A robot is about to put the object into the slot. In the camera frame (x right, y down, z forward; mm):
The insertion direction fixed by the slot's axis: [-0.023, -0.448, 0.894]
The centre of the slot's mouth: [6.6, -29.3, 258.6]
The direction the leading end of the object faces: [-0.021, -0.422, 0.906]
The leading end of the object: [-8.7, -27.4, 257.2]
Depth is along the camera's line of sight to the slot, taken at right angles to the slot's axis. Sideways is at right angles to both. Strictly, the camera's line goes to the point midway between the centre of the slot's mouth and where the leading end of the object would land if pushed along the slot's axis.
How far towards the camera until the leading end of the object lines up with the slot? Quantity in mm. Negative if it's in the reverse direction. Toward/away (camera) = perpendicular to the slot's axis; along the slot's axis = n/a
0.3
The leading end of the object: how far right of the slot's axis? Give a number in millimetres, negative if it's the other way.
-15.3
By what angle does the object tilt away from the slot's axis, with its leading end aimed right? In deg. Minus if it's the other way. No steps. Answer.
0.0
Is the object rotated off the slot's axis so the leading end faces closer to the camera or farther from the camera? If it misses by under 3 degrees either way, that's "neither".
neither
